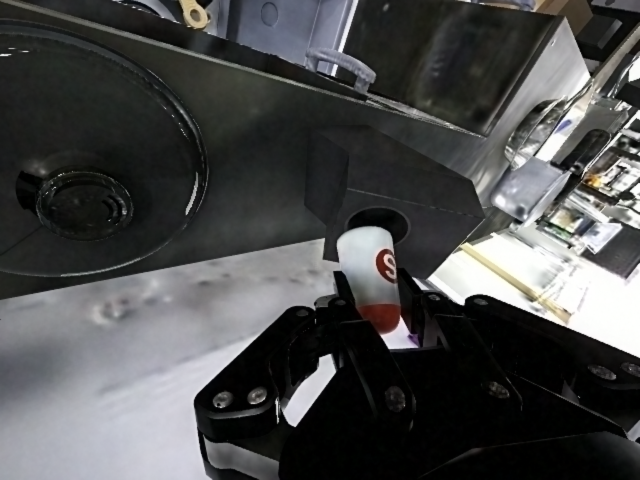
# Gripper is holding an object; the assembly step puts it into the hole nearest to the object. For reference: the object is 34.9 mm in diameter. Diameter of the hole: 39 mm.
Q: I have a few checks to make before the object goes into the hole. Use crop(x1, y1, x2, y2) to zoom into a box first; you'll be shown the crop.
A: crop(250, 180, 450, 380)
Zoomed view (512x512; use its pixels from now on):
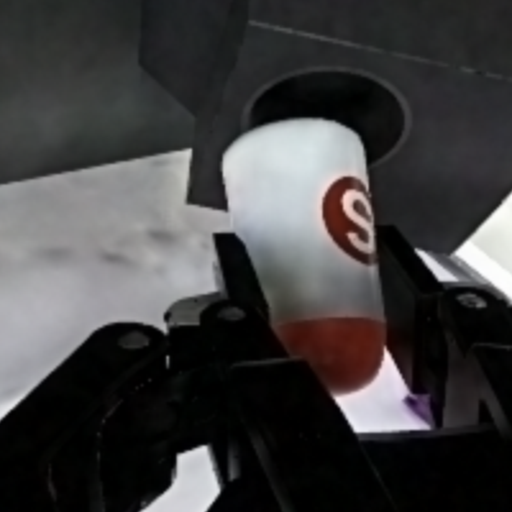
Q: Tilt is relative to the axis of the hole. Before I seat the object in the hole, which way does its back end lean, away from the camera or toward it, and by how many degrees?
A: Away from the camera, by 13.9 degrees.
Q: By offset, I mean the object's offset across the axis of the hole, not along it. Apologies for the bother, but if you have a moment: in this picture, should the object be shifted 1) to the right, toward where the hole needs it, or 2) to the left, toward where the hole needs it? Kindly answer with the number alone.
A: 1
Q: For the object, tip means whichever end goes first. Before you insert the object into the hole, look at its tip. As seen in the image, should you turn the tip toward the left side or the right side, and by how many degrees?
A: The right side, 7.7 degrees
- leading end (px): (290, 147)
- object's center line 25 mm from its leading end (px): (304, 242)
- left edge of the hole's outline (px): (247, 127)
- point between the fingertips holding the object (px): (301, 263)
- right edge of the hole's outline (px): (404, 125)
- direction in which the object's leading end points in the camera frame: [-0.06, -0.89, 0.45]
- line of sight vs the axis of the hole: 48.1 deg
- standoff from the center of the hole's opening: 6.9 mm
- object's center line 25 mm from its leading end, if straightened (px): (289, 231)
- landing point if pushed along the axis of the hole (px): (290, 126)
